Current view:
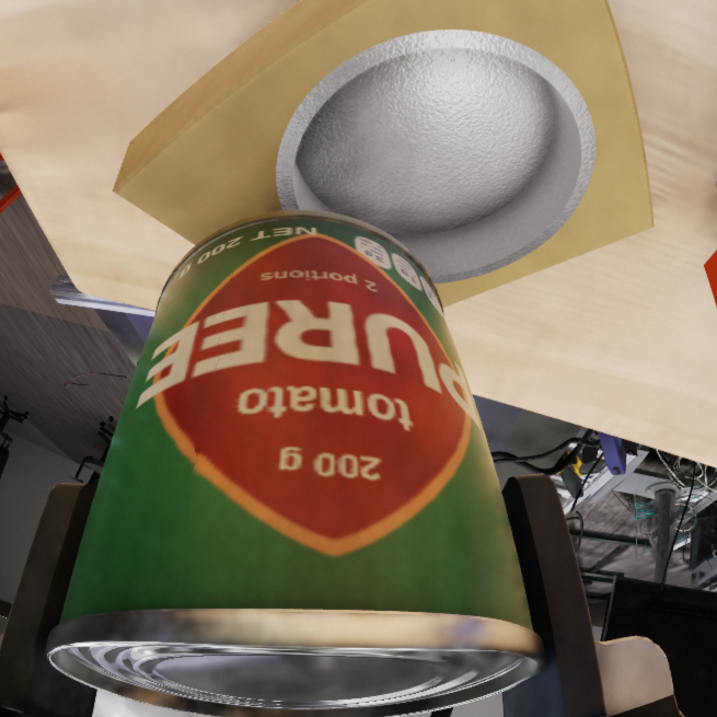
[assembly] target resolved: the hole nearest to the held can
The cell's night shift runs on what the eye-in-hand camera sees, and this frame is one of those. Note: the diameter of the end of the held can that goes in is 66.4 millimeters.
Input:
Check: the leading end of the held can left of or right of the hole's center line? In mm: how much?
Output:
left, 38 mm

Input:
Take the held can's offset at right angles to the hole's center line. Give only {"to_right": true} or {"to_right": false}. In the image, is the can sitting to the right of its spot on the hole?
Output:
{"to_right": false}

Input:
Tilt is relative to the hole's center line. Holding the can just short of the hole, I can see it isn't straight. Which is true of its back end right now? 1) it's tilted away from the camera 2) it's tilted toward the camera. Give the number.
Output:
2

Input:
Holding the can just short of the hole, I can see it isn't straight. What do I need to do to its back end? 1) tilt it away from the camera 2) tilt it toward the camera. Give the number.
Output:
1

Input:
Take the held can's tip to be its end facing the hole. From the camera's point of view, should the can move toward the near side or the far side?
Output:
Toward the near side.

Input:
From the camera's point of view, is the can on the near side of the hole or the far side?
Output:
The far side.

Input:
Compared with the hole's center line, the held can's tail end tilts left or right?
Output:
right

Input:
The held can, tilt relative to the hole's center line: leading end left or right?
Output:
left

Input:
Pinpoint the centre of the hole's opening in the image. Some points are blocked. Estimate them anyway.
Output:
[444, 183]

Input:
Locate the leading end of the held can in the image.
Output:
[299, 342]

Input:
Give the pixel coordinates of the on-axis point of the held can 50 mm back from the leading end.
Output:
[298, 544]

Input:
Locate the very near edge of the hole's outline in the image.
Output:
[438, 48]

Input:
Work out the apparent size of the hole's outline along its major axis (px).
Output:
291 px

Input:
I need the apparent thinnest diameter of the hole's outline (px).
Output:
224 px

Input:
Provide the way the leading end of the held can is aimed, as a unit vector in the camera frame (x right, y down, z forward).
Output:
[0.05, -0.70, 0.72]

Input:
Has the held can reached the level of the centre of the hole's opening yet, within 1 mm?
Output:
no

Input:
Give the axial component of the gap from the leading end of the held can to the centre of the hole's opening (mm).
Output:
28 mm

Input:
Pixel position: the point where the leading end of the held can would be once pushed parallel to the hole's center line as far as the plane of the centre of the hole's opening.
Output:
[297, 251]
